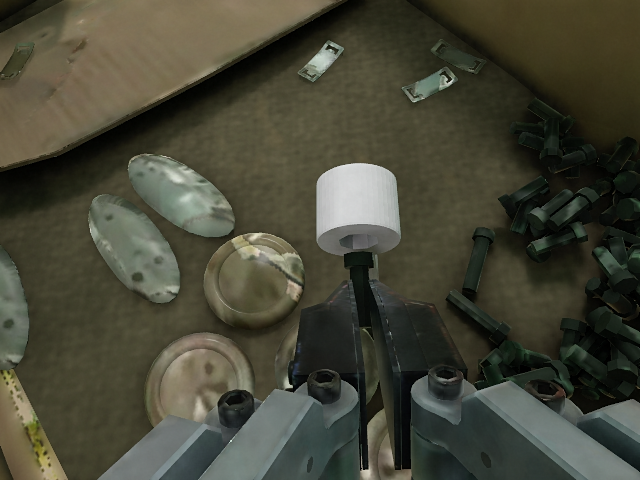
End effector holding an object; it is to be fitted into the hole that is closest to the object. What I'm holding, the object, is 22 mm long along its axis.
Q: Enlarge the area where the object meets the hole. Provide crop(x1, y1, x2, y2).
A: crop(290, 200, 440, 350)
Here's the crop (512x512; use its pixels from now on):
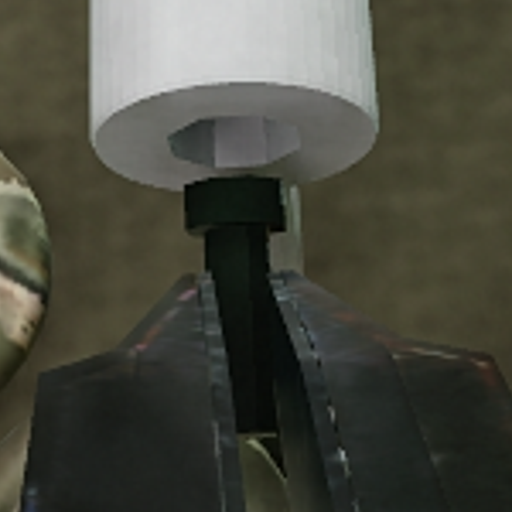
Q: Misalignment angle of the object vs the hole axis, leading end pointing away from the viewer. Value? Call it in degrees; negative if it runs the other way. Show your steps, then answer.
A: If it were straight, the object would be seen about 68° from end-on
It's seen about 79° from end-on
Its tail end leans 79 - 68 = 11° away from the viewer, so its leading end points toward the viewer
So: -11
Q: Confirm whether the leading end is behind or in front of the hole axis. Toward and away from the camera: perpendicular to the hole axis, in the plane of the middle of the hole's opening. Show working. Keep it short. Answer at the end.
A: Leading end at [234, 185], hole at [234, 142]
Gap along the axis ≈ 3.0 mm
Pushed straight in, it lands at [232, 154]
Its miss has a component of 11.5 px away from the viewer
Scale that way ≈ 4.44 px/mm
Offset = 11.5 / 4.44 = 2.6 mm
So: Behind
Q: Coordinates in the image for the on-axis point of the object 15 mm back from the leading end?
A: [242, 357]
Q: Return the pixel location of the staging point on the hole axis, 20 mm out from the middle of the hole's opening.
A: [243, 366]
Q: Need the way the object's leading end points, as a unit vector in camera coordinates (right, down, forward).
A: [-0.03, -0.97, 0.23]
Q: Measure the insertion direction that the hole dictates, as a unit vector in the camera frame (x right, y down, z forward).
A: [0.00, -0.92, 0.40]
